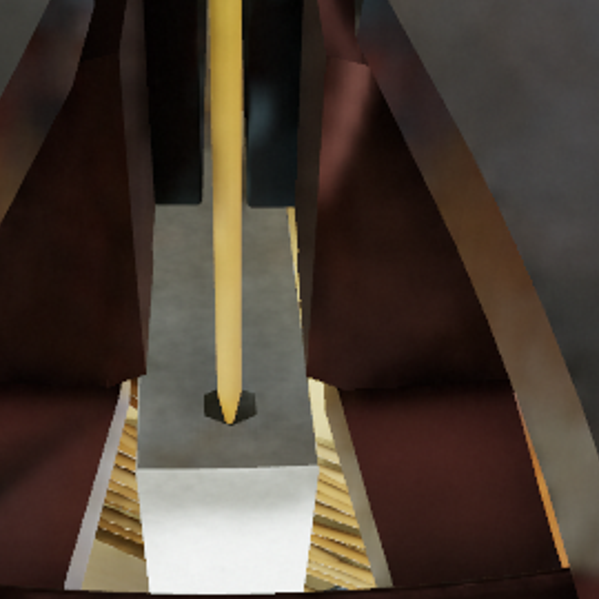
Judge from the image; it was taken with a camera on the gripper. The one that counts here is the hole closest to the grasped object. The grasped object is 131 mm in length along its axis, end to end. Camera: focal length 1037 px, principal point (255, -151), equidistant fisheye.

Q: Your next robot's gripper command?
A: Shift the grasped object 5 mm away from the viewer. Then push it straight in.
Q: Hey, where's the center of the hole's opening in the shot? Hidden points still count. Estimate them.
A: (229, 404)
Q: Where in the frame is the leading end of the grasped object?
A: (229, 420)
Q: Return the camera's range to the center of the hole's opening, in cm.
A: 18.2 cm
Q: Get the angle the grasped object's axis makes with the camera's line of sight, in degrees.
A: 36.1
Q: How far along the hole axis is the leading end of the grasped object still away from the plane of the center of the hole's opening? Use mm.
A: 2 mm
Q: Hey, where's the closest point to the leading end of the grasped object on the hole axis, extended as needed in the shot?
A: (230, 396)
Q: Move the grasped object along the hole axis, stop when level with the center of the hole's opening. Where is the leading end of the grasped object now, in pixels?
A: (229, 428)
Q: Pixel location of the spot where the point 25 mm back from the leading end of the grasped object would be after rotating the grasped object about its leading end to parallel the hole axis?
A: (230, 324)
